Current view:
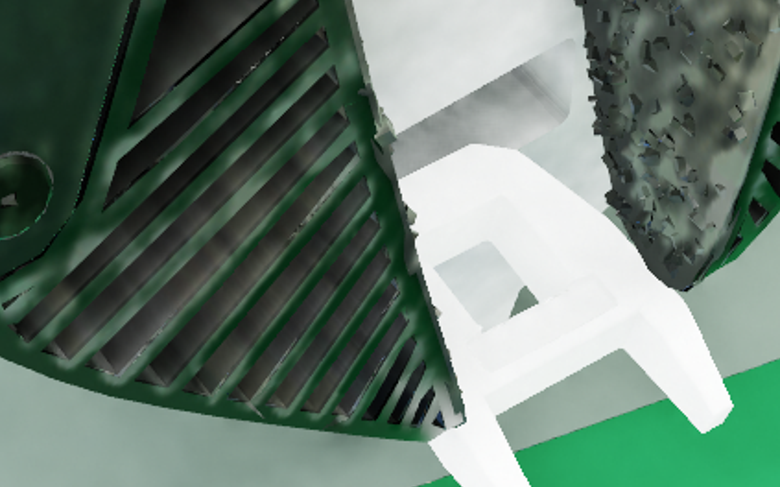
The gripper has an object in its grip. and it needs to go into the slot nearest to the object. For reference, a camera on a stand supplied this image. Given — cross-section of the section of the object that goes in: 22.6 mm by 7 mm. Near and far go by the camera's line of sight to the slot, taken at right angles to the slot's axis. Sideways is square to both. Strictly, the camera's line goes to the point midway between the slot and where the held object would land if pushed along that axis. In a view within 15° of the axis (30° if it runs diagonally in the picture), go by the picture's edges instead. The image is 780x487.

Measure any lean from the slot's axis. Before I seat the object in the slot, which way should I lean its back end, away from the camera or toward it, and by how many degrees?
Toward the camera, by 7 degrees.
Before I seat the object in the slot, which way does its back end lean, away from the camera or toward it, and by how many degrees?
Away from the camera, by 7 degrees.
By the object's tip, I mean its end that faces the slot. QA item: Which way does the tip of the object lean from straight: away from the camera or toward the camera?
The tip leans 7° toward the camera.
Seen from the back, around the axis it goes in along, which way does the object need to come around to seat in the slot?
Counterclockwise
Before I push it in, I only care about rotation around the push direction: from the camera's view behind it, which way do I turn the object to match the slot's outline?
Counterclockwise
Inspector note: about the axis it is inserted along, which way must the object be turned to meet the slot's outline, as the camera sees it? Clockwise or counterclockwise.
counterclockwise
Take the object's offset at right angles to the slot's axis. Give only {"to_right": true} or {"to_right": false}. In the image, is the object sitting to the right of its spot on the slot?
{"to_right": false}
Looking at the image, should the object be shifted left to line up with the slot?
No
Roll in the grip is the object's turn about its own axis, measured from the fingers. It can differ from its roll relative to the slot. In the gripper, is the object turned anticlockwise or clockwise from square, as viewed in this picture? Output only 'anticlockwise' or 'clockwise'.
clockwise
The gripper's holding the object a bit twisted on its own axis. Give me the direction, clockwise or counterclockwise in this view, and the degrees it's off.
Clockwise, 8°
